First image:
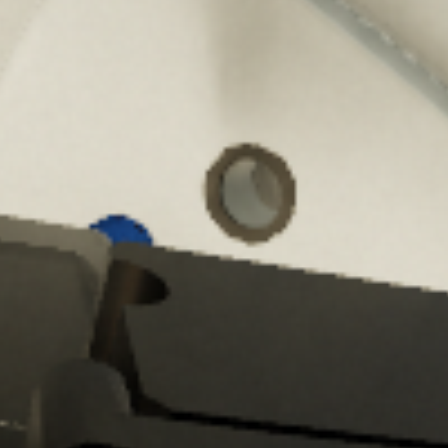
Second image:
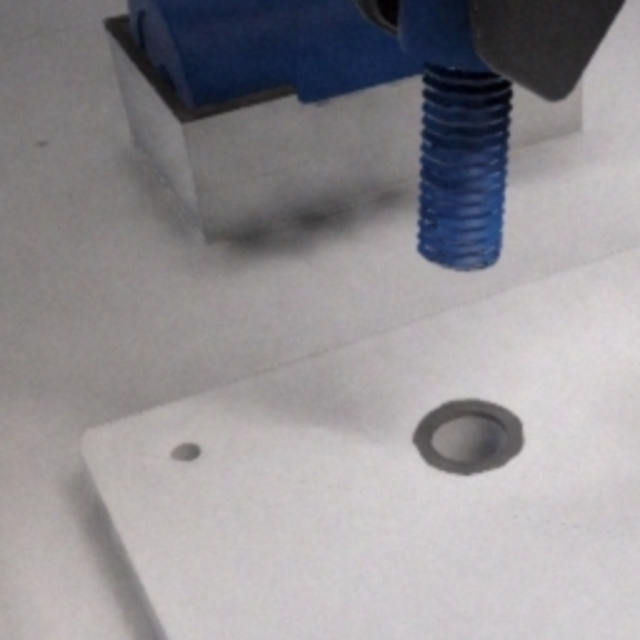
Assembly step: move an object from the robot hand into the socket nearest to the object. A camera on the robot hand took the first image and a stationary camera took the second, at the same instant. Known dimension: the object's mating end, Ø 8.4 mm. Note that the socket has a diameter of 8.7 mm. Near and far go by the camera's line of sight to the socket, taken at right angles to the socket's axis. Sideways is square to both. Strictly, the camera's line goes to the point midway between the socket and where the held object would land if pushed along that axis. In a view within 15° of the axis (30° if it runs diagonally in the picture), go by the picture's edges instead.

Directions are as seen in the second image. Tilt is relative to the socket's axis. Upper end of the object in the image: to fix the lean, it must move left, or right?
left
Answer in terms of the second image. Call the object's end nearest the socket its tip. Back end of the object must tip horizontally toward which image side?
Left
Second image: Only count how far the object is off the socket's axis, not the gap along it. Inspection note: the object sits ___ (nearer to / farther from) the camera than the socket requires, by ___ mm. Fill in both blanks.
Nearer to, 3 mm
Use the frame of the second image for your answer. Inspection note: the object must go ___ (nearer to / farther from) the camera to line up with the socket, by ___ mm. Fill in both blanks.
Farther from, 3 mm
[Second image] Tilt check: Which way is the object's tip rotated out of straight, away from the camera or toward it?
The tip is rotated 7° toward the camera.
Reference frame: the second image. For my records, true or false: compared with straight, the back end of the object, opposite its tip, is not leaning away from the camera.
False
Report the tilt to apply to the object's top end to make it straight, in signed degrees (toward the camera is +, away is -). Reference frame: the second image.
+7°
